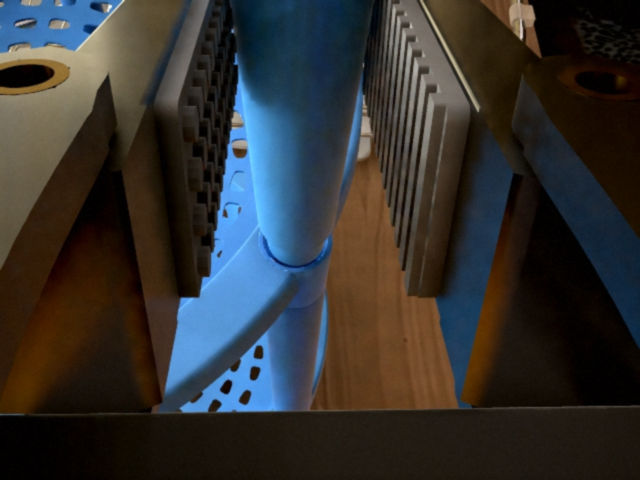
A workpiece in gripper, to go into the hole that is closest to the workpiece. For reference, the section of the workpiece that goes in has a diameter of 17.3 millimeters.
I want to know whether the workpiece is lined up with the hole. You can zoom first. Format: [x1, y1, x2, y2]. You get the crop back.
[170, 100, 390, 320]
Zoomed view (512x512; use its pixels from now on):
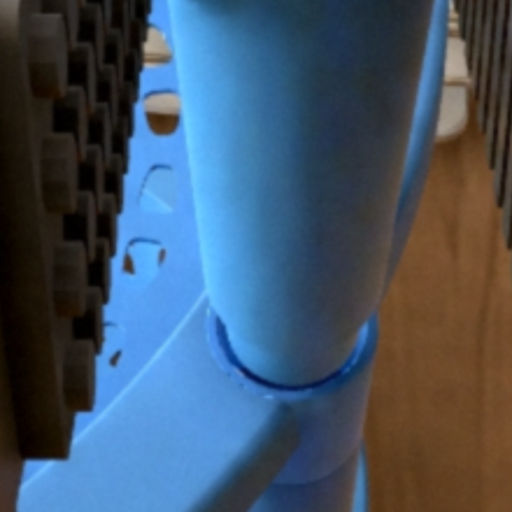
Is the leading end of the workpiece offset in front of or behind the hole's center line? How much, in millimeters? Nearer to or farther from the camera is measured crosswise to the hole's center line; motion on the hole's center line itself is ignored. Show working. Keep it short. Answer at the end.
Leading end at [293, 323], hole at [292, 322]
Gap along the axis ≈ 3.1 mm
Pushed straight in, it lands at [292, 335]
Its miss has a component of 12.1 px toward the viewer
Scale that way ≈ 6.73 px/mm
Offset = 12.1 / 6.73 = 1.8 mm
Answer: in front, 1.8 mm
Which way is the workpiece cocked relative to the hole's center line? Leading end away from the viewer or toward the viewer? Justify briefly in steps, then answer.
Leading end at [293, 323]
50 mm back along its center line: [297, 151]
If it were straight, that would be at [298, 88]
The difference has a component of 60.1 px toward the viewer
At about 8.23 px/mm, that's 60.1 / 8.23 = 7.3 mm
Its top leans asin(7.3 / 50) = 8° that way, so its leading end points away from the viewer
Answer: away
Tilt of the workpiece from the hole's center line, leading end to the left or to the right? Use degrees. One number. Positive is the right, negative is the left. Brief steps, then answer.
Leading end at [293, 323]
50 mm back along its center line: [297, 151]
If it were straight, that would be at [298, 88]
The difference has a component of 0.1 px to the right
At about 10.07 px/mm, that's 0.1 / 10.07 = 0.0 mm
Its top leans asin(0.0 / 50) = 0° that way
Answer: 0
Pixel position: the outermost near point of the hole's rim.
[290, 389]
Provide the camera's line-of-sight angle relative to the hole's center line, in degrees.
28°
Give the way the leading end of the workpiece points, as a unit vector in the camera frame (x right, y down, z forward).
[-0.04, 0.34, 0.94]
